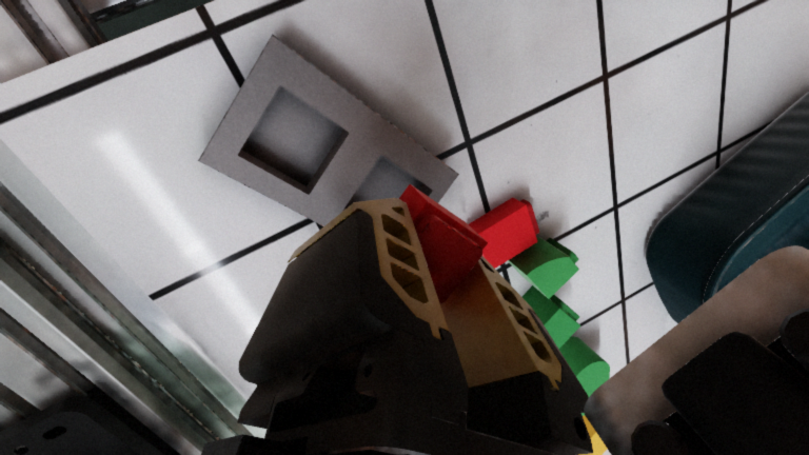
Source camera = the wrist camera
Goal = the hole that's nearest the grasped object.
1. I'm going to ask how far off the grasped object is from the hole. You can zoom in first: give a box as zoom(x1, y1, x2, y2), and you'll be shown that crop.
zoom(290, 70, 510, 290)
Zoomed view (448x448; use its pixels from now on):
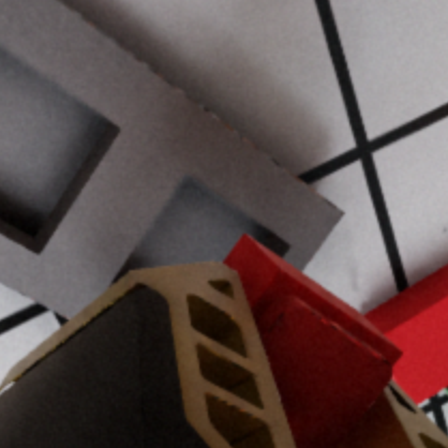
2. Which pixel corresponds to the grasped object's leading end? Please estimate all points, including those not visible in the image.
(255, 337)
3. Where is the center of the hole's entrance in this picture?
(201, 268)
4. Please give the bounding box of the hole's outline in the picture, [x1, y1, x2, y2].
[104, 172, 291, 353]
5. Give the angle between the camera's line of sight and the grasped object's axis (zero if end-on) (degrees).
33
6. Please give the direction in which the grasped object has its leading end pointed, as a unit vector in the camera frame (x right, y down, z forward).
[-0.30, -0.41, 0.86]
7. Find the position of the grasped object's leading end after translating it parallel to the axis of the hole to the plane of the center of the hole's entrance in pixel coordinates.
(184, 252)
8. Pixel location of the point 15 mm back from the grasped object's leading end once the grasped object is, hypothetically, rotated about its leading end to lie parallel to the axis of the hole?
(284, 371)
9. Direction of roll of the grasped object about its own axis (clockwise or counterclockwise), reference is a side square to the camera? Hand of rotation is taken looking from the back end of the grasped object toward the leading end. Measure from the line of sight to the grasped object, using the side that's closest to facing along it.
counterclockwise
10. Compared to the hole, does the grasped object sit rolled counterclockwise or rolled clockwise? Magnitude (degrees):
1 degree clockwise
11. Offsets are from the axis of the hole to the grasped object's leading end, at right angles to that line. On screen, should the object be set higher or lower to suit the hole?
lower
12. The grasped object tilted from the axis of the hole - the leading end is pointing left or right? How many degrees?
1 degree right
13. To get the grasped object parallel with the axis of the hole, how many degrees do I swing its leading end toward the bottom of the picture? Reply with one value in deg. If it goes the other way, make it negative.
1
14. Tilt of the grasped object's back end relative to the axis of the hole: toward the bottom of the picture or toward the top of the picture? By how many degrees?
1 degree down
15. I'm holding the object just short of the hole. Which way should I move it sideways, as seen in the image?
Right.
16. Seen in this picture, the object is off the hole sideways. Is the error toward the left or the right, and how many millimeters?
Toward the left, 4.3 mm
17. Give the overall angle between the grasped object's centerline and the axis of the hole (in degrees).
2
